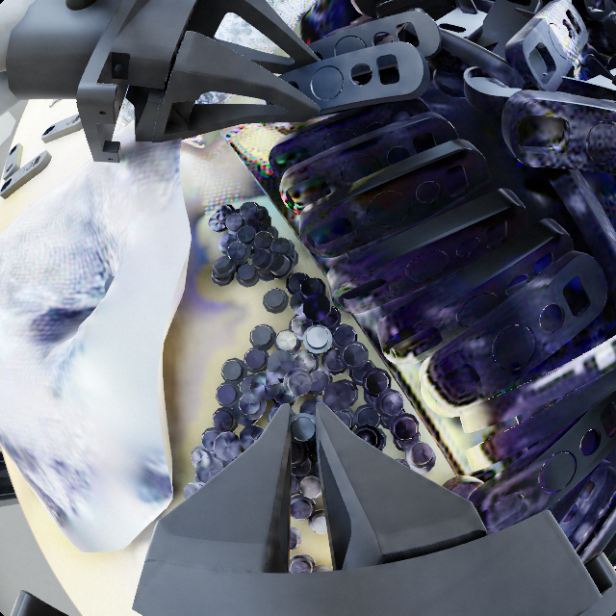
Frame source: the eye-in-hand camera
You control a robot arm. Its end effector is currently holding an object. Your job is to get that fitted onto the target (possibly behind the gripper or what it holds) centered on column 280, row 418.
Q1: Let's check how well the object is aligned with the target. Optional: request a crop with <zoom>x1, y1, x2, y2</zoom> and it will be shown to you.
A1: <zoom>240, 370, 360, 490</zoom>
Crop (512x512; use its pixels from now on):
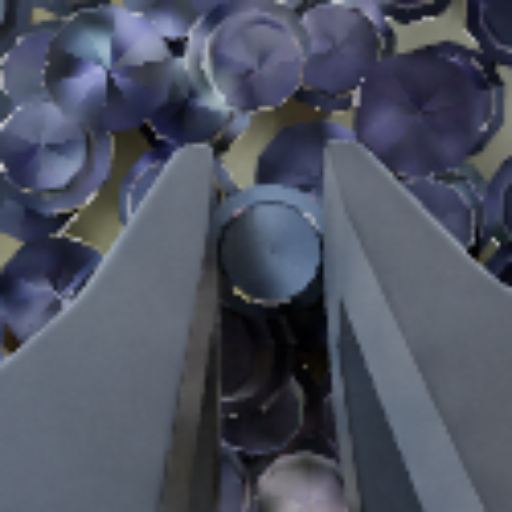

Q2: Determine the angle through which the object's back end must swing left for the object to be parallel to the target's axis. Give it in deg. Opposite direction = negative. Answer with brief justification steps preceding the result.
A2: Leading end at (268, 251)
10 mm back along its center line: (273, 253)
If it were straight, that would be at (261, 260)
The difference has a component of 12.1 px right
At about 11.35 px/mm, that's 12.1 / 11.35 = 1.1 mm
Its back end leans asin(1.1 / 10) = 6° that way, so its leading end points left
=> 6

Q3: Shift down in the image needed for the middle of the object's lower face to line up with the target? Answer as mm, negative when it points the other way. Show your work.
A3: Leading end at (268, 251), target at (173, 206)
Gap along the axis ≈ 6.2 mm
Pushed straight on, it lands at (273, 246)
Its miss has a component of 38.3 px down in the image
Scale that way ≈ 9.66 px/mm
Offset = 38.3 / 9.66 = 4.0 mm
=> -4.0
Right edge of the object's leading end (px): (337, 251)
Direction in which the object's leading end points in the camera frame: [-0.05, 0.37, 0.93]
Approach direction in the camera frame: [0.05, 0.32, 0.95]
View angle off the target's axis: 9°
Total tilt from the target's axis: 7°
